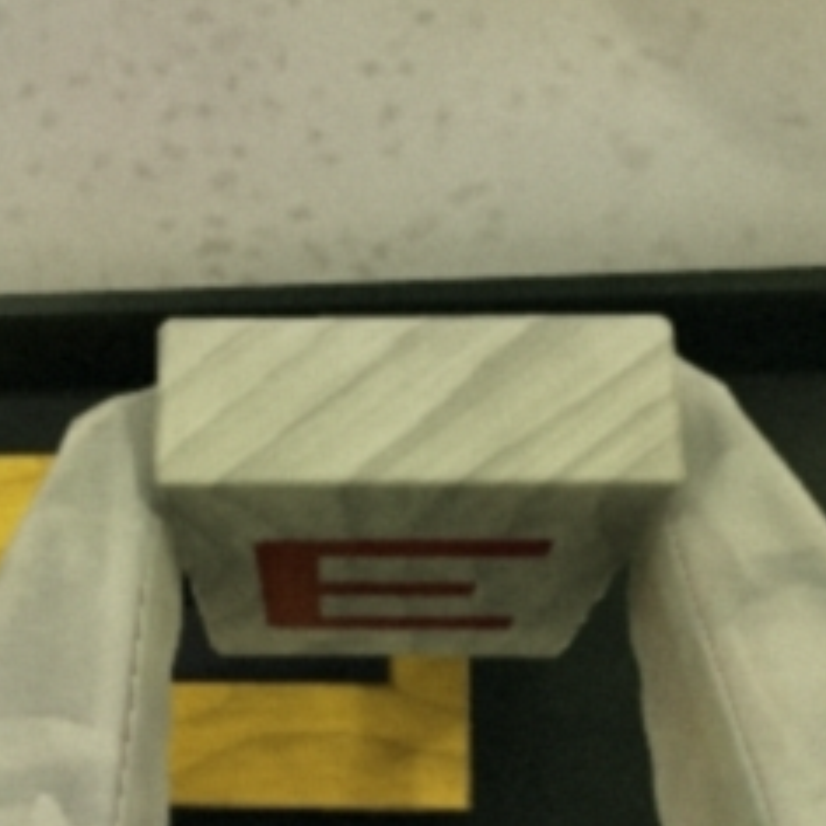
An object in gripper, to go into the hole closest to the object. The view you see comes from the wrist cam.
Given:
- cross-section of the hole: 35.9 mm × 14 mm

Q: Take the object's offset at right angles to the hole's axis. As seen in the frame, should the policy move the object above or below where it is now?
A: Above
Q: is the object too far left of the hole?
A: no
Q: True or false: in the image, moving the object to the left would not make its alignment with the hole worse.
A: True
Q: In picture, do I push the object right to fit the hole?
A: No
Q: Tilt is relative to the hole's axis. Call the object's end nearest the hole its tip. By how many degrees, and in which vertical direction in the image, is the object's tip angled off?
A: 5° down
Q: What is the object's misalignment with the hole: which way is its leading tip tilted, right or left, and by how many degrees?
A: Left, 7 degrees
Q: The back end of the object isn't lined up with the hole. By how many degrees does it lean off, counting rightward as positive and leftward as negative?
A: +7°
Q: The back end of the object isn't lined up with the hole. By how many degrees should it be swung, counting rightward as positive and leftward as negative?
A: -7°
